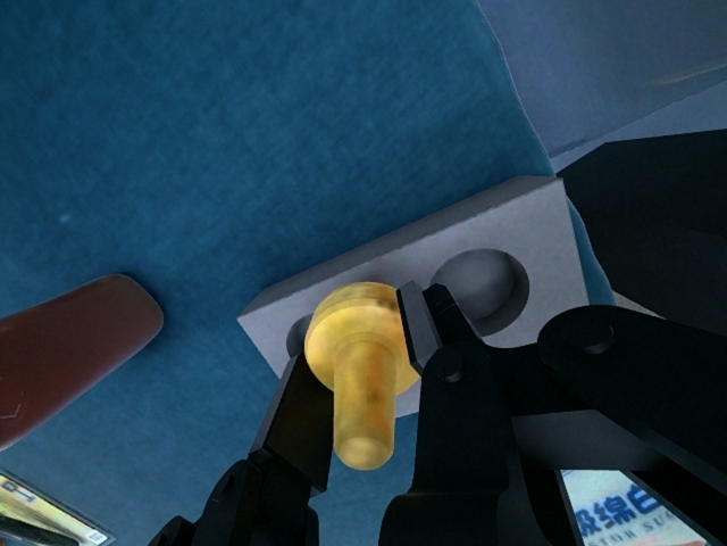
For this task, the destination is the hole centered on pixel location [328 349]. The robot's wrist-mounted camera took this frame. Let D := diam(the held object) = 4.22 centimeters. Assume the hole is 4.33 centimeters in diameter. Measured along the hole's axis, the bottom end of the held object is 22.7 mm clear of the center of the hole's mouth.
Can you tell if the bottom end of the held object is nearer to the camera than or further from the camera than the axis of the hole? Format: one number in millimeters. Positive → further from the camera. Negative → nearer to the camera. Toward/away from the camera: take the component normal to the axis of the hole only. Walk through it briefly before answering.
Leading end at (367, 331), hole at (328, 349)
Gap along the axis ≈ 22.7 mm
Pushed straight in, it lands at (370, 302)
Its miss has a component of 54.7 px nearer to the camera
Scale that way ≈ 1.78 px/mm
Offset = 54.7 / 1.78 = 30.7 mm
=> -30.7
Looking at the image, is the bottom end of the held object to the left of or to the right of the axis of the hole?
Right
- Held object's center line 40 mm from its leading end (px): (360, 427)
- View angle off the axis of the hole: 39 deg
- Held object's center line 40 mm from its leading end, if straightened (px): (357, 427)
